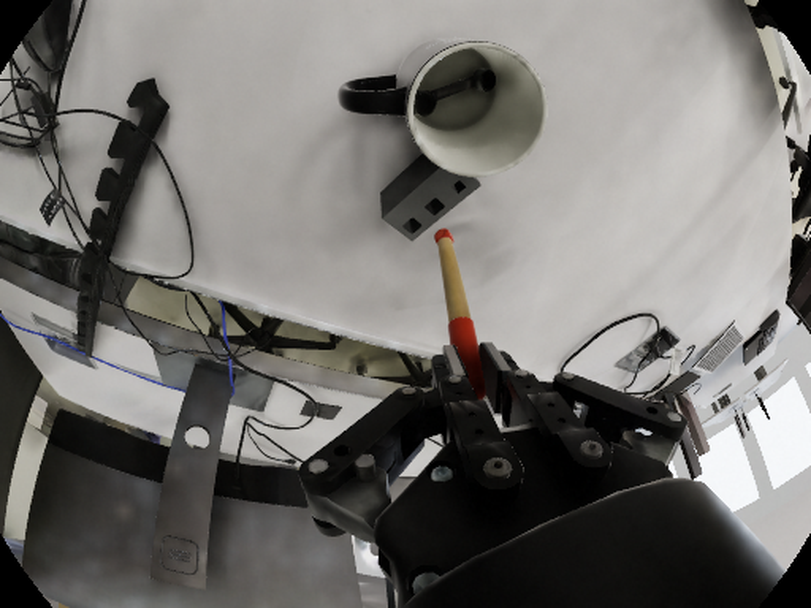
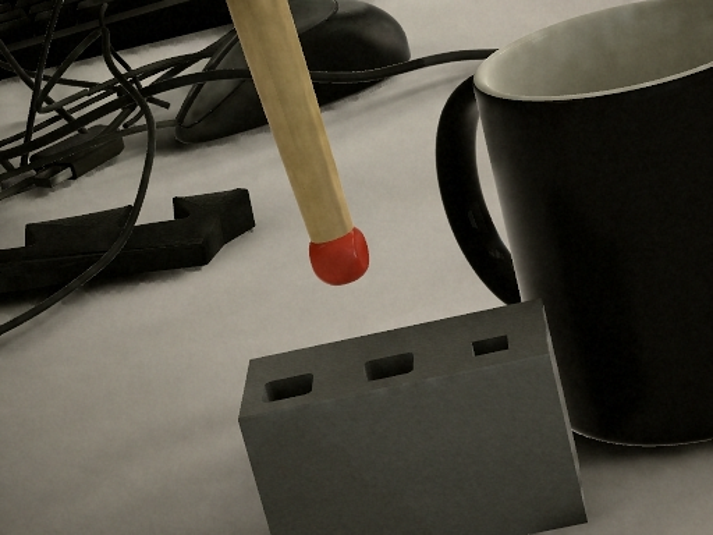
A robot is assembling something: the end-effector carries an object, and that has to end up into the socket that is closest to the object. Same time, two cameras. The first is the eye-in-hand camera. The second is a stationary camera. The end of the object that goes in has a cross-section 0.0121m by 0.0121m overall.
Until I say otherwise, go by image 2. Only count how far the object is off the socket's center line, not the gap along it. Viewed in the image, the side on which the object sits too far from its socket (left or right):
Left
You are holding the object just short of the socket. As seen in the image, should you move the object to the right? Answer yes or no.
Yes
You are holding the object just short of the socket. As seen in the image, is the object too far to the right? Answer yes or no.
No
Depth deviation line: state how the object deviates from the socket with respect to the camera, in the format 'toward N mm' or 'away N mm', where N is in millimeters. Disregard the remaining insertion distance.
toward 6.4 mm
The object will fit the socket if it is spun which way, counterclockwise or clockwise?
counterclockwise
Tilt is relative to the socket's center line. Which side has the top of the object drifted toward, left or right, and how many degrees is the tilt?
Left, 3°
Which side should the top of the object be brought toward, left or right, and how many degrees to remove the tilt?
Right, 3°
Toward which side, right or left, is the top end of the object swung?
left
